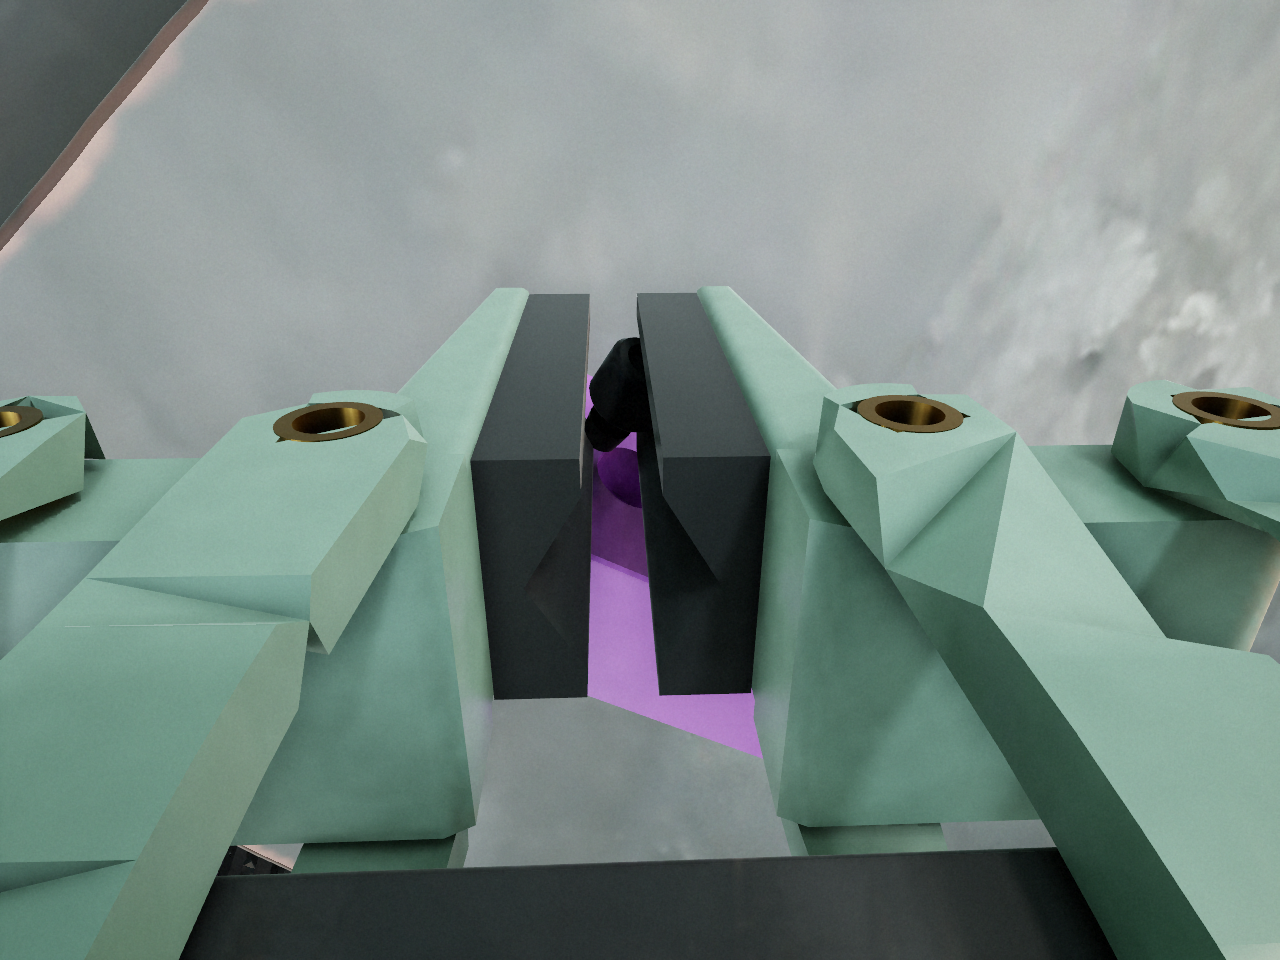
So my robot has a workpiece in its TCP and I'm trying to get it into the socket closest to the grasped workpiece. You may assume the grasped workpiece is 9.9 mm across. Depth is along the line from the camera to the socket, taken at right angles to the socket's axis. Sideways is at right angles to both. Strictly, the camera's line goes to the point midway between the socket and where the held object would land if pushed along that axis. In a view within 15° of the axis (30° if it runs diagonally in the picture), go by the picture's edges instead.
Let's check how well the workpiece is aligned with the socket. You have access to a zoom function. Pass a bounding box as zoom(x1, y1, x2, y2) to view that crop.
zoom(460, 230, 770, 540)
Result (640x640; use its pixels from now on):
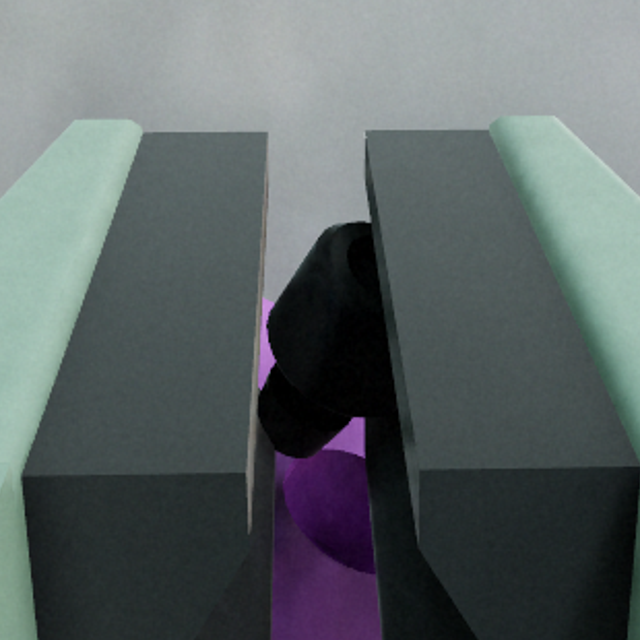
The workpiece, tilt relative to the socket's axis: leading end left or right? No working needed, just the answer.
left
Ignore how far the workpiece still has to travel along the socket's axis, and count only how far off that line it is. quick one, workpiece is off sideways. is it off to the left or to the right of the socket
to the left
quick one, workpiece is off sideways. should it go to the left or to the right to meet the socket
to the right
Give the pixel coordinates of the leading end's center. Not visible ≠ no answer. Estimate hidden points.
(284, 431)
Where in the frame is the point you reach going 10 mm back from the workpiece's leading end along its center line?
(360, 325)
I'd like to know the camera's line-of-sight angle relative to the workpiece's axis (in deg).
51
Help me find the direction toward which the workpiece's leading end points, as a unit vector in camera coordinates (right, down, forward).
[-0.49, 0.60, 0.63]
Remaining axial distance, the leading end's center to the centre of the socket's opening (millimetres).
3.4 mm
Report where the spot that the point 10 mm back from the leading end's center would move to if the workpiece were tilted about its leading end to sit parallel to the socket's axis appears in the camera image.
(356, 321)
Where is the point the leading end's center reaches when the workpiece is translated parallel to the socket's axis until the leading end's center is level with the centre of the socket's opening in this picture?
(262, 465)
